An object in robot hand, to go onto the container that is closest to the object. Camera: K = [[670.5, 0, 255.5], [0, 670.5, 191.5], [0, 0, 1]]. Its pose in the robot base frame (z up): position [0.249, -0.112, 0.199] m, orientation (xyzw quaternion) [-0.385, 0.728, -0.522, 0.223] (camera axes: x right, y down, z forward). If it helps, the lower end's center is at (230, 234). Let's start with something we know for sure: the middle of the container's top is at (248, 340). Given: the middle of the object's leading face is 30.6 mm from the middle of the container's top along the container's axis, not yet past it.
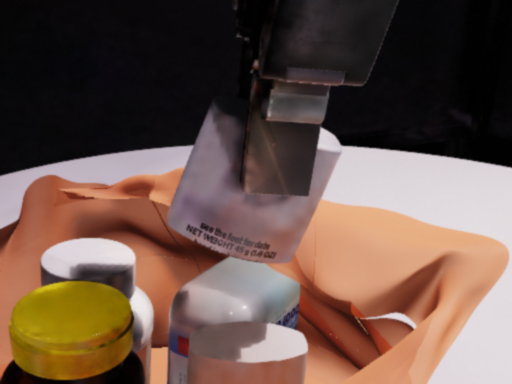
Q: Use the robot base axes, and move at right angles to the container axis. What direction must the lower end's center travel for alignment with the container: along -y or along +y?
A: +y
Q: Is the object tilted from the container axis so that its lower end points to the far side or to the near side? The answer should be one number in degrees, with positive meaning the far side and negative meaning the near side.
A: +4
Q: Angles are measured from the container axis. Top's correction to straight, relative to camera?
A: 4° away from the camera.
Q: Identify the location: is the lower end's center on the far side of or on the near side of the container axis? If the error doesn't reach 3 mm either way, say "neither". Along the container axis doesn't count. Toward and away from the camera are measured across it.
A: far side
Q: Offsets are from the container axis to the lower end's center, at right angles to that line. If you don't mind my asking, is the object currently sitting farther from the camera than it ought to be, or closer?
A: farther
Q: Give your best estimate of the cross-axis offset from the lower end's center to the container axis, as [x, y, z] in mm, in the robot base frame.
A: [-20.2, 4.3, 0.0]
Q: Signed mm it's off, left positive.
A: 9.1 mm
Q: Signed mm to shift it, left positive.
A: -9.1 mm
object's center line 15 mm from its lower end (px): (245, 198)
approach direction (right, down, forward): [-0.08, 0.93, 0.36]
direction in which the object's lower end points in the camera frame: [-0.37, 0.84, 0.39]
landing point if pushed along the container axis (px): (225, 310)
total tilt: 17°
